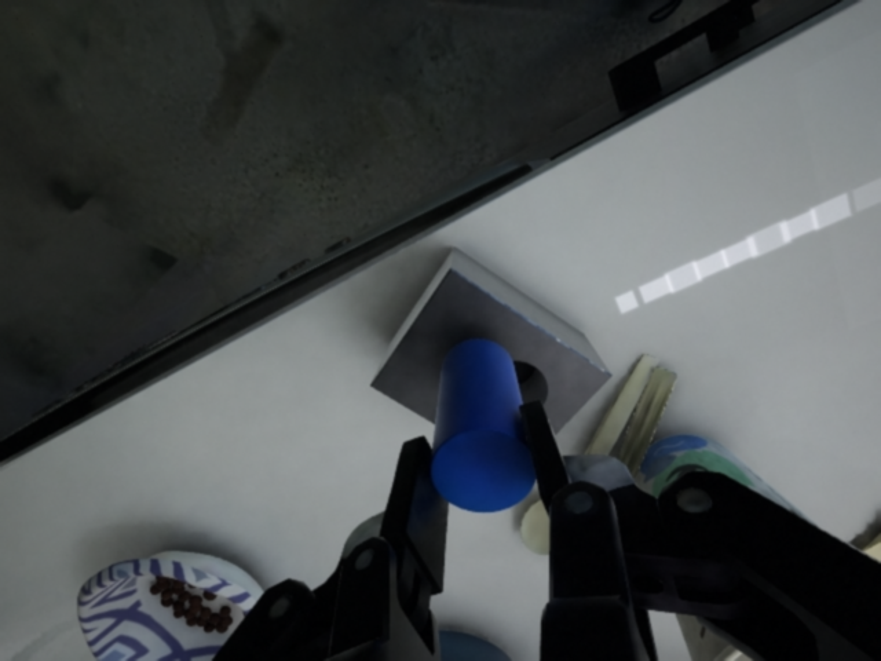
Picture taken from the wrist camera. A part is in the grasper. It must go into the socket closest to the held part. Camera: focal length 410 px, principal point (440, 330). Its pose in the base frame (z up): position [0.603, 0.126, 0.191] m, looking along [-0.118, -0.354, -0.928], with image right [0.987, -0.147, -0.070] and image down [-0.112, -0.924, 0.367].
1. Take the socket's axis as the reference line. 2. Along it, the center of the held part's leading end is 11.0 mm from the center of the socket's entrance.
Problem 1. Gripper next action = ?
Shift the part 0.0141 m to the right and 0.0176 m away from the viewer. Then slide it straight in.

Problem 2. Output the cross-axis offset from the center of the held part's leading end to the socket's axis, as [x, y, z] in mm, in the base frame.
[14.1, -17.5, 0.0]

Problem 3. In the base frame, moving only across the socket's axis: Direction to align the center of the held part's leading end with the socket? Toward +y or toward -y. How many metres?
0.0175 m -y

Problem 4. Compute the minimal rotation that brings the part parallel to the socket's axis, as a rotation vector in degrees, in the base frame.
[-1, 0, 0]

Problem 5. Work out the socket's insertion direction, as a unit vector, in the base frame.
[0.00, 0.00, -1.00]

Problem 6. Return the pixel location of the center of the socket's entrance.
(513, 391)

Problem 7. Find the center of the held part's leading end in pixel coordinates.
(477, 371)

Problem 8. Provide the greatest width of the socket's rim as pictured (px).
69

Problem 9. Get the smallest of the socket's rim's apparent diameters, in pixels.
59

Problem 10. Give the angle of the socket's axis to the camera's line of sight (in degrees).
30

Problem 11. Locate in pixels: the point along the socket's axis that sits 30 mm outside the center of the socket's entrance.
(520, 431)

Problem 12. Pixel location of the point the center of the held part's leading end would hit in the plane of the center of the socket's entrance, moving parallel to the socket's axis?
(477, 359)
